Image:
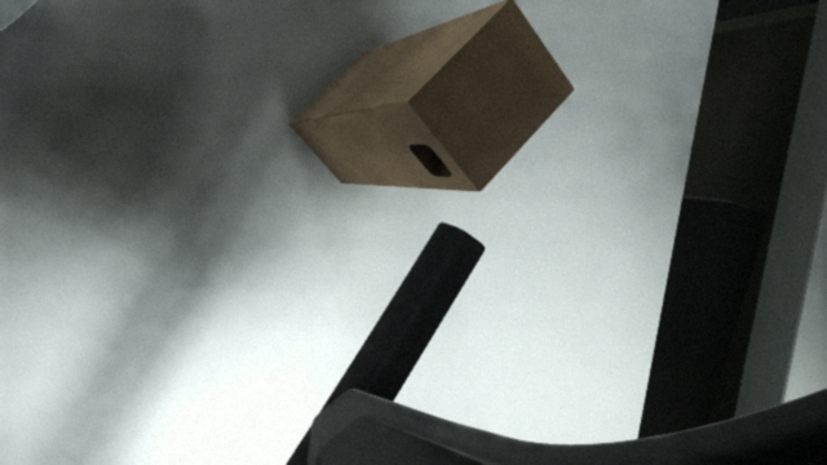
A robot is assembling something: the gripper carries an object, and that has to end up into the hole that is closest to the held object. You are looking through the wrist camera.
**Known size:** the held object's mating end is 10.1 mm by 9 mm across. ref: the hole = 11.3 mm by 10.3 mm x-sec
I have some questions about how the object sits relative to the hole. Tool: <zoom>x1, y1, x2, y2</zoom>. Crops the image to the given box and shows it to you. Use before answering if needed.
<zoom>320, 70, 660, 410</zoom>
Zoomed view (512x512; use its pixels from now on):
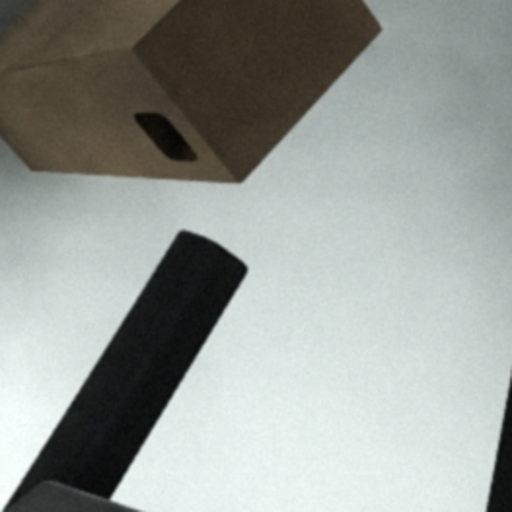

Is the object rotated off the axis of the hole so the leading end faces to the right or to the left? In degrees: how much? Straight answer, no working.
left, 11 degrees

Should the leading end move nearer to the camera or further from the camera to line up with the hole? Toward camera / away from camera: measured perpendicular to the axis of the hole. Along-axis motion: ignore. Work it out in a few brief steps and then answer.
Leading end at (216,247), hole at (165,137)
Gap along the axis ≈ 10.9 mm
Pushed straight in, it lands at (264,194)
Its miss has a component of 25.7 px nearer to the camera
Scale that way ≈ 2.35 px/mm
Offset = 25.7 / 2.35 = 10.9 mm
So: further

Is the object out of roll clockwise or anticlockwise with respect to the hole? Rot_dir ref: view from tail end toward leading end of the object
clockwise

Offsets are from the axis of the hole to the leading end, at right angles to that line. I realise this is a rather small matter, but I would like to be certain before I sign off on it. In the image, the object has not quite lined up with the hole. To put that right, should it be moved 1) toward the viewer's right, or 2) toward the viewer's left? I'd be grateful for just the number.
2

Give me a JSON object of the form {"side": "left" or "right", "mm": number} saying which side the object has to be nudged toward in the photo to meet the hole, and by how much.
{"side": "left", "mm": 16.7}

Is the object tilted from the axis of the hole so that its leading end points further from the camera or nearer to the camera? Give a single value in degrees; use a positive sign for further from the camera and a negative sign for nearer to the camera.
-10

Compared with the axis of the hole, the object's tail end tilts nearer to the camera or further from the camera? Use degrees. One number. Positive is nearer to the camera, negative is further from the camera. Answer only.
-10

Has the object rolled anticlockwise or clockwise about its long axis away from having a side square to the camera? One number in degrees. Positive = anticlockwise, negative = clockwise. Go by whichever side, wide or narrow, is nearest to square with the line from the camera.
-33

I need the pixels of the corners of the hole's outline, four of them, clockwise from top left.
(129,113), (162,111), (202,161), (168,160)

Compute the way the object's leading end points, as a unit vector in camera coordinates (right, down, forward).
[0.53, -0.84, 0.09]

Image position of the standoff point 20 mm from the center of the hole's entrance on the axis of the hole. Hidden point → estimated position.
(78,227)

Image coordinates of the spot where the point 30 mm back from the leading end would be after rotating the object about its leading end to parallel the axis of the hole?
(75,402)

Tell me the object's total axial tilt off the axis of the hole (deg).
14 degrees
